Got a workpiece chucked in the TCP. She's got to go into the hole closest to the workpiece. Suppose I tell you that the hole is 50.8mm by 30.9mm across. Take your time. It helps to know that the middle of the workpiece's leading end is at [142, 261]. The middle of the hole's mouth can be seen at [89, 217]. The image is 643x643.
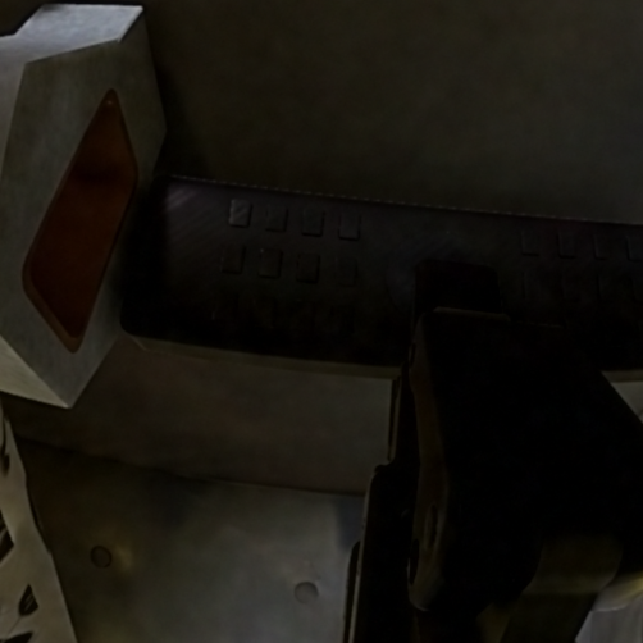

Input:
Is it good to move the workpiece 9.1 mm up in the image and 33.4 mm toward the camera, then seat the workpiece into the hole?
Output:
No. Swing the workpiece's rear end 4° toward the camera, pivoting on its leading end. Turn it 12° clockwise, as seen from its rear end. Then make that move, and slide it straight in.
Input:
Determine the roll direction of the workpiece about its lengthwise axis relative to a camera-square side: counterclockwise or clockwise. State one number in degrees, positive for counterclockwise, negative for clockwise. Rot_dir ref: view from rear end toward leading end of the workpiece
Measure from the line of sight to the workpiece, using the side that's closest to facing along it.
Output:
-19
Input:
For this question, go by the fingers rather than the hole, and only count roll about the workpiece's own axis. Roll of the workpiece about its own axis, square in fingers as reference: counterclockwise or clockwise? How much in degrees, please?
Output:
counterclockwise, 29°
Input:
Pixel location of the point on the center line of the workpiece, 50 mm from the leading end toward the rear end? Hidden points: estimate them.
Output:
[318, 285]
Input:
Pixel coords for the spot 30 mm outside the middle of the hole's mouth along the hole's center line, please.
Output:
[212, 233]
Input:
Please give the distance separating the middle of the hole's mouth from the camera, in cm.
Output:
14.3 cm
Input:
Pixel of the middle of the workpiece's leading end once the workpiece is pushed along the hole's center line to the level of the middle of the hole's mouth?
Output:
[135, 260]
